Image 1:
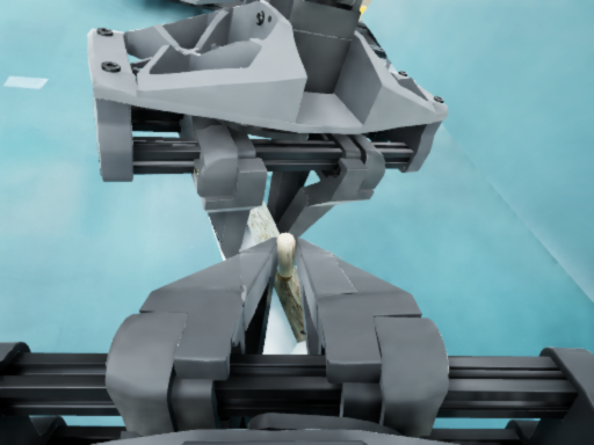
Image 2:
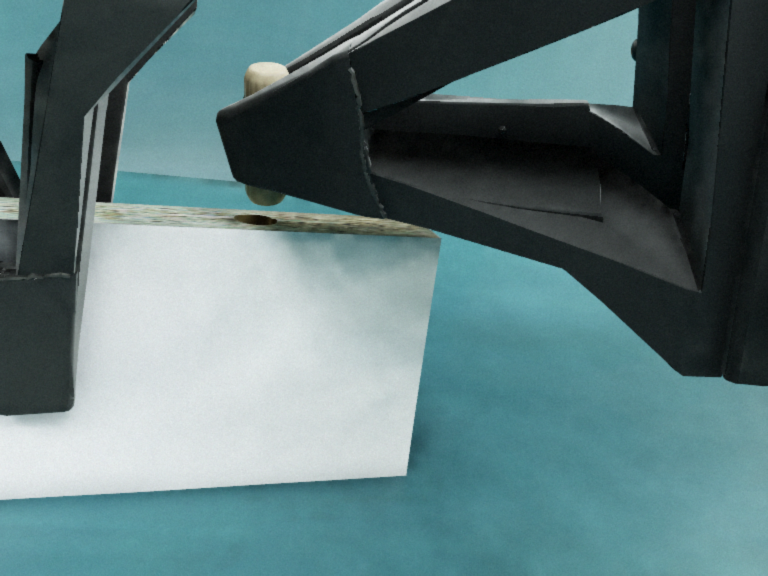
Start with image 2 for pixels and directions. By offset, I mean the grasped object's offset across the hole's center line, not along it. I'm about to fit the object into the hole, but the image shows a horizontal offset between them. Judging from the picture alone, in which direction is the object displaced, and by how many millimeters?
Right, 1.8 mm.
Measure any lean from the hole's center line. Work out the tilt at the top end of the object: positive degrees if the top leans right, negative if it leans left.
-3°
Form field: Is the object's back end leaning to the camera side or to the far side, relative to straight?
The back end leans 16° to the camera side.
